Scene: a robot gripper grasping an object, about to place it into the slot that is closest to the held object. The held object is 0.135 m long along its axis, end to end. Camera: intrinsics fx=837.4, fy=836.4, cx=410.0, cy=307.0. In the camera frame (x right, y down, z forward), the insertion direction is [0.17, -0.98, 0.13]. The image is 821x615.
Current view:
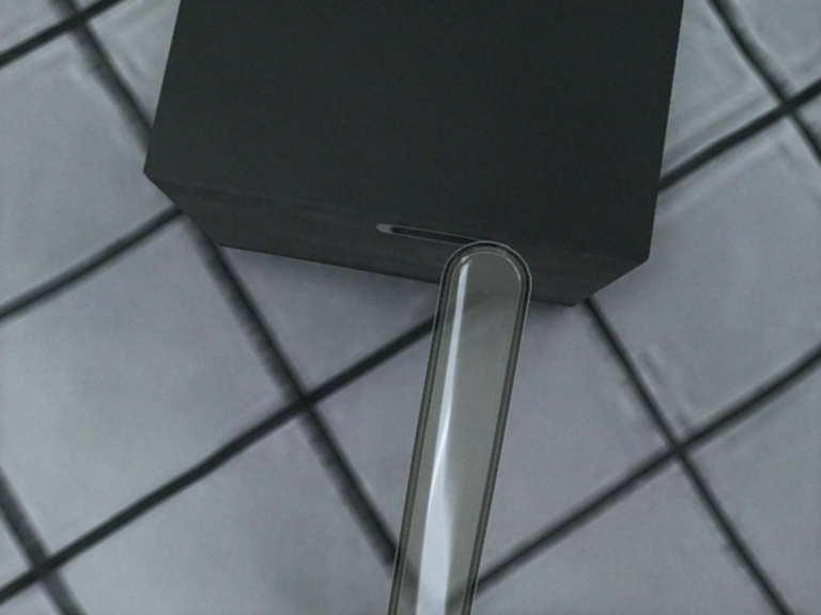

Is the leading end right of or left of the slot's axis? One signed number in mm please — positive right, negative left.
6
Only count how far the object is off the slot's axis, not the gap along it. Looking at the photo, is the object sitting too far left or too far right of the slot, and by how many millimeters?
Too far right, 6 mm
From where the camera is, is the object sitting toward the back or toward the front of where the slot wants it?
front
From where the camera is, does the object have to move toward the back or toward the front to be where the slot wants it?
back
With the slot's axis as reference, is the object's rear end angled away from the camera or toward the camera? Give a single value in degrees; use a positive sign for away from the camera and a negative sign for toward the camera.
11
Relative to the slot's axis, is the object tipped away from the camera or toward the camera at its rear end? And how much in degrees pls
away, 11 deg
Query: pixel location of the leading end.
[493, 242]
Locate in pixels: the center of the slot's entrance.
[443, 237]
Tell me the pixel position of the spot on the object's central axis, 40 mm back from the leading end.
[437, 573]
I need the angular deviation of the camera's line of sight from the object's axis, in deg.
88 deg
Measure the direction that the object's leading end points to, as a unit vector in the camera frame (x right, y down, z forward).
[0.16, -0.98, -0.06]
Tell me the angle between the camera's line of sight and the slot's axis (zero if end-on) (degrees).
78 deg
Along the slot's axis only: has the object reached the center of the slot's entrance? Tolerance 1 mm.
yes
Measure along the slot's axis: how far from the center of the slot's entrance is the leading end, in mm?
0 mm
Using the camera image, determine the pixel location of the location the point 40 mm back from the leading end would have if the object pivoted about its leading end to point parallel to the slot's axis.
[437, 591]
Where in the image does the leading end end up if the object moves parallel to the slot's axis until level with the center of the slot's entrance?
[493, 238]
